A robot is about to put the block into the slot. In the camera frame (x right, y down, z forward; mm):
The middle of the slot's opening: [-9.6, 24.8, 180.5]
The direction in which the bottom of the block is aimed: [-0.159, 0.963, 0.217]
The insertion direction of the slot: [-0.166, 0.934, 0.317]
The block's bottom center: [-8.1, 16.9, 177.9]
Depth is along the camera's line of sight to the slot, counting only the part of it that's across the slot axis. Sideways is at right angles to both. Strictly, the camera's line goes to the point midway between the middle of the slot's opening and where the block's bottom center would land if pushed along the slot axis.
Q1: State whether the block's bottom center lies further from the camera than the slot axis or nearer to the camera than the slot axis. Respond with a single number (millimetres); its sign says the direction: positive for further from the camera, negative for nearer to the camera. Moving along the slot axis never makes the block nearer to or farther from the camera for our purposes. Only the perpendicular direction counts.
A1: 0

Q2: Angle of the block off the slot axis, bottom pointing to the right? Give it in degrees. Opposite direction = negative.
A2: 1

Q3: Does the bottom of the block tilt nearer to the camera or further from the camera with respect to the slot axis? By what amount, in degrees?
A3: nearer, 6°
